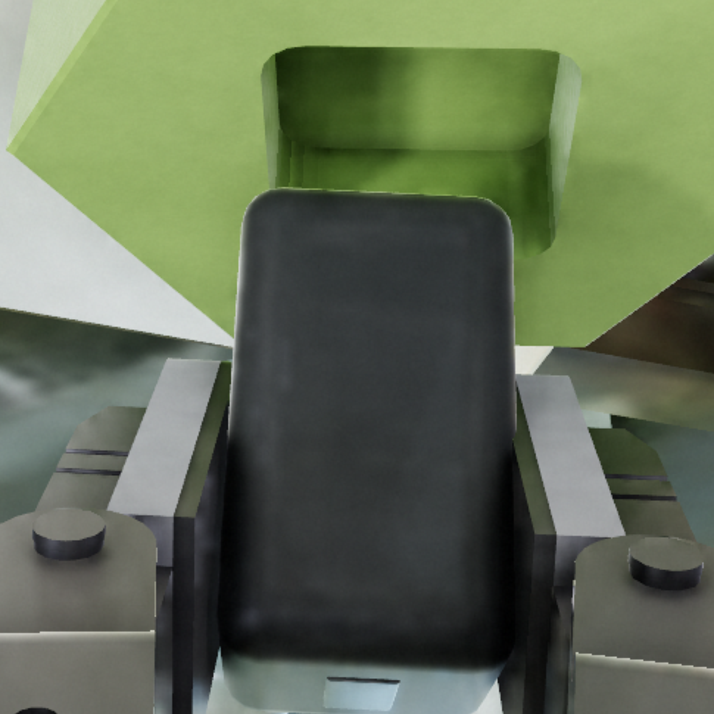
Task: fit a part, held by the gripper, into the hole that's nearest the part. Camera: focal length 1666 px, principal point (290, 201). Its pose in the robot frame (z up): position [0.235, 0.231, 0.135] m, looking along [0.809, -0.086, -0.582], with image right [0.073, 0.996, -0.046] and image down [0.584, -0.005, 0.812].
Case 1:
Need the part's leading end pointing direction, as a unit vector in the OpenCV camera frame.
[0.05, -0.89, 0.46]
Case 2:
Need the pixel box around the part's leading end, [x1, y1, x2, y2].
[251, 175, 508, 310]
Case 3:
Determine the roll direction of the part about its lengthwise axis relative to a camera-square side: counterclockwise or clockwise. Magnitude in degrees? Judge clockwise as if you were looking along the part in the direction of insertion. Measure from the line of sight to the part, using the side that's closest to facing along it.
clockwise, 2°
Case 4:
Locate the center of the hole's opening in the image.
(416, 161)
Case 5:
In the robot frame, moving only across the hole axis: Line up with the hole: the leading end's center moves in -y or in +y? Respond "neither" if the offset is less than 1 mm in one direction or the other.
+y
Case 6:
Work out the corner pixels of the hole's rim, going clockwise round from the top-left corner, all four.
(258, 45), (587, 49), (551, 260), (274, 255)
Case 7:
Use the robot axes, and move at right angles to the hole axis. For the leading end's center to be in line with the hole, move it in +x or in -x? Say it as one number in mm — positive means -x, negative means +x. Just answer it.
-0.2
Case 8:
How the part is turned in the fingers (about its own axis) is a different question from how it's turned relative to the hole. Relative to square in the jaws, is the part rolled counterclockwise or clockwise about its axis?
clockwise
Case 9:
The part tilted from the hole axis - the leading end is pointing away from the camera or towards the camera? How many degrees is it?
towards, 9°
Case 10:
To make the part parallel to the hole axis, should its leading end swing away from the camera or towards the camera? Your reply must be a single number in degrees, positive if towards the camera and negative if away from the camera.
-9
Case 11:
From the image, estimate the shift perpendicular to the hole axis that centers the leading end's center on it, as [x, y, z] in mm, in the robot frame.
[0.2, 4.3, 0.0]
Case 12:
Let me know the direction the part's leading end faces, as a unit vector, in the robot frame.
[-0.15, 0.01, -0.99]
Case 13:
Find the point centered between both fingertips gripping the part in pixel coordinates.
(363, 492)
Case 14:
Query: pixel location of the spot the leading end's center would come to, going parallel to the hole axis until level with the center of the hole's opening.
(373, 160)
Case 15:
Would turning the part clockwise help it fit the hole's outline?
No.
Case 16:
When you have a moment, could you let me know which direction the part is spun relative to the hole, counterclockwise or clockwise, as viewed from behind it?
Clockwise
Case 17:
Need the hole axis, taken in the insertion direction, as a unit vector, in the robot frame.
[0.00, 0.00, -1.00]
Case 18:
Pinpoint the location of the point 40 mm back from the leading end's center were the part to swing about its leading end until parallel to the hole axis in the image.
(363, 652)
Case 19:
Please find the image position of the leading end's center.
(371, 247)
